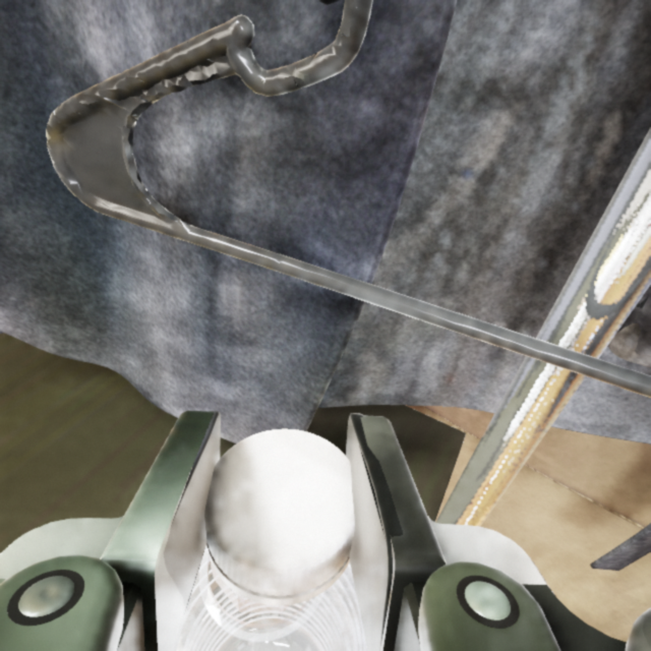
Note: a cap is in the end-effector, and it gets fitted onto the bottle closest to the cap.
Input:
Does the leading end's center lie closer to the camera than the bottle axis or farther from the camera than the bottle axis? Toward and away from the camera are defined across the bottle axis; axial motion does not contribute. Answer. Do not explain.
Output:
Closer

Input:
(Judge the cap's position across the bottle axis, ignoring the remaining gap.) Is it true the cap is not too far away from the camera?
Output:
Yes

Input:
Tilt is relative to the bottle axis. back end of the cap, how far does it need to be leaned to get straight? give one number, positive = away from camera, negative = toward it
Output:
-5°

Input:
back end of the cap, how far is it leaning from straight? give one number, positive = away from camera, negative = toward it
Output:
+5°

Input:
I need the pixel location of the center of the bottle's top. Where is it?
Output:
[265, 541]

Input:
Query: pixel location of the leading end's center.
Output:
[282, 523]

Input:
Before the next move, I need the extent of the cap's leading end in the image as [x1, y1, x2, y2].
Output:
[206, 461, 356, 605]

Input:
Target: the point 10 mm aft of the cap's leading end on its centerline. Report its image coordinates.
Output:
[284, 493]

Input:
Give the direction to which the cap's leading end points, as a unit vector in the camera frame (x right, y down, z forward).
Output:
[-0.08, 0.80, 0.59]

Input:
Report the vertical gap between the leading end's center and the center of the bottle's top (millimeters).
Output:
13 mm

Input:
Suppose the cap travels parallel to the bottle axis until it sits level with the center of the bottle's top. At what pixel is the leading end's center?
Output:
[281, 551]
